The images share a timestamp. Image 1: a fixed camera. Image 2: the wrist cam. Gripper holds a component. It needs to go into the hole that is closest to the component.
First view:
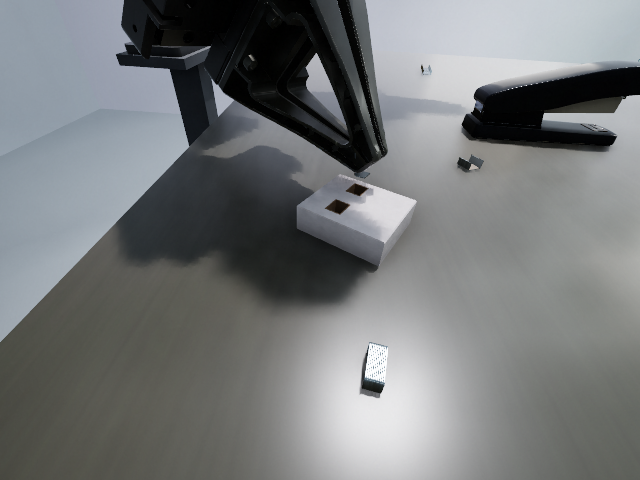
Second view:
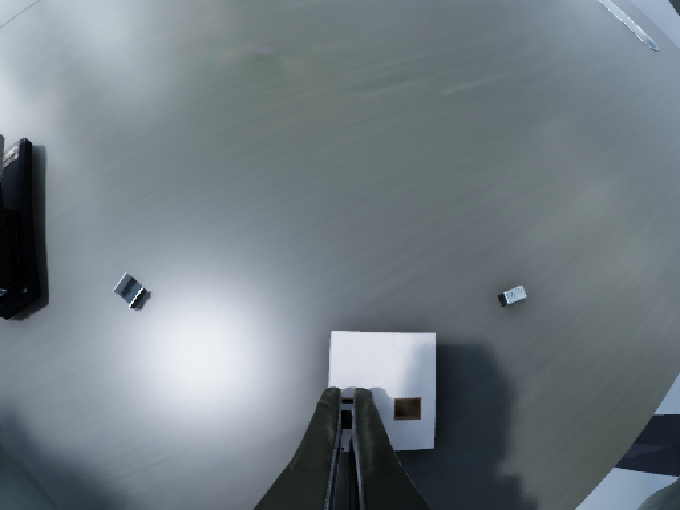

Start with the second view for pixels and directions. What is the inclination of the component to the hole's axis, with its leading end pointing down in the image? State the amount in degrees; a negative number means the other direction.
-6
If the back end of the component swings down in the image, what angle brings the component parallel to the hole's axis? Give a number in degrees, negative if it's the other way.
-6
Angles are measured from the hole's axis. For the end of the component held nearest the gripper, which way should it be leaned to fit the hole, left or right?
right
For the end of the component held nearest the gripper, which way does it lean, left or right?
left
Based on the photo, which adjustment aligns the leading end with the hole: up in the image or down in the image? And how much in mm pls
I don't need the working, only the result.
Down, 0.2 mm
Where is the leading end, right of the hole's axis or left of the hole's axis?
Left
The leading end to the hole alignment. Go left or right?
Right
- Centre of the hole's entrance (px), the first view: [357, 189]
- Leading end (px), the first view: [362, 175]
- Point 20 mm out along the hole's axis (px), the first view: [363, 150]
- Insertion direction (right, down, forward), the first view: [-0.05, 0.76, 0.65]
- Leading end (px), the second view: [346, 411]
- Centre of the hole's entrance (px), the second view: [354, 409]
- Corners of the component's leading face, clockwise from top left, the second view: [335, 403], [357, 403], [357, 418], [335, 418]
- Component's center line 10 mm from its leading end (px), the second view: [346, 417]
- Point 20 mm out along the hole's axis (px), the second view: [361, 416]
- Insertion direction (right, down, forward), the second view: [-0.06, 0.34, 0.94]
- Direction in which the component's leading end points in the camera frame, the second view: [0.02, 0.25, 0.97]
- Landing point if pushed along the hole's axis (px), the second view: [344, 409]
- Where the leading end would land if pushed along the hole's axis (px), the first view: [360, 186]
